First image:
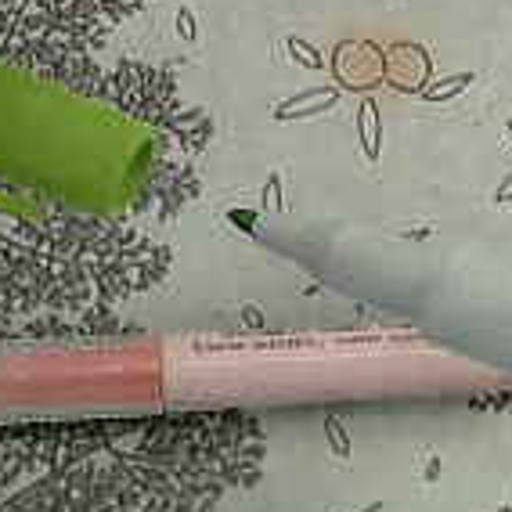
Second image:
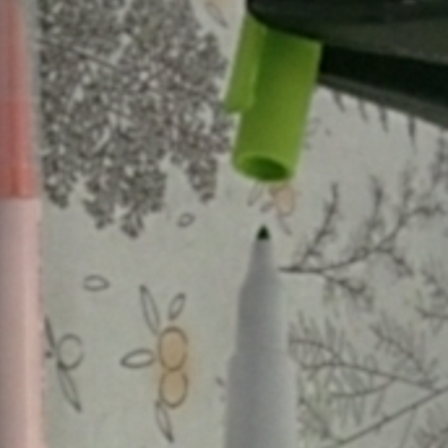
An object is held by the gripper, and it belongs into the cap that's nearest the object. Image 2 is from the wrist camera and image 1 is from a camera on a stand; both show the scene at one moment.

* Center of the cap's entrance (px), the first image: [133, 175]
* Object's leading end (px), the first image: [227, 213]
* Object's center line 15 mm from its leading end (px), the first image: [360, 263]
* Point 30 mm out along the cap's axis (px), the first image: [396, 287]
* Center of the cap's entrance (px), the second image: [262, 168]
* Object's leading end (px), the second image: [263, 225]
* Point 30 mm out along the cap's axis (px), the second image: [225, 342]
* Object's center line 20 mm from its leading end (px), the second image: [261, 341]
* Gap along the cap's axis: 11 mm
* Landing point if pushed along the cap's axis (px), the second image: [276, 163]
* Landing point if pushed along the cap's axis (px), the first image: [126, 170]
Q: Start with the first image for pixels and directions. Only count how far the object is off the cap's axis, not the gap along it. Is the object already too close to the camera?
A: Yes
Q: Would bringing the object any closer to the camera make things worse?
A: Yes
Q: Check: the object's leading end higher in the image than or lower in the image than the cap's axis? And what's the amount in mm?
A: 0 mm
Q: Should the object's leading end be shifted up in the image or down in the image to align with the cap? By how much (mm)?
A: 0 mm
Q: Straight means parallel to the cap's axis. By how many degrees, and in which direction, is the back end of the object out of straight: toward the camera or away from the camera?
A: 13°, toward the camera
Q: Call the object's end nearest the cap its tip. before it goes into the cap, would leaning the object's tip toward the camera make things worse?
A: no
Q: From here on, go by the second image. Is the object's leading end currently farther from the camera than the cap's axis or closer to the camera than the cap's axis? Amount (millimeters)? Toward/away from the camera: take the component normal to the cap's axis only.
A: 3 mm closer
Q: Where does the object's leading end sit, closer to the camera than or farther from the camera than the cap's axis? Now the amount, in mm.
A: 3 mm closer
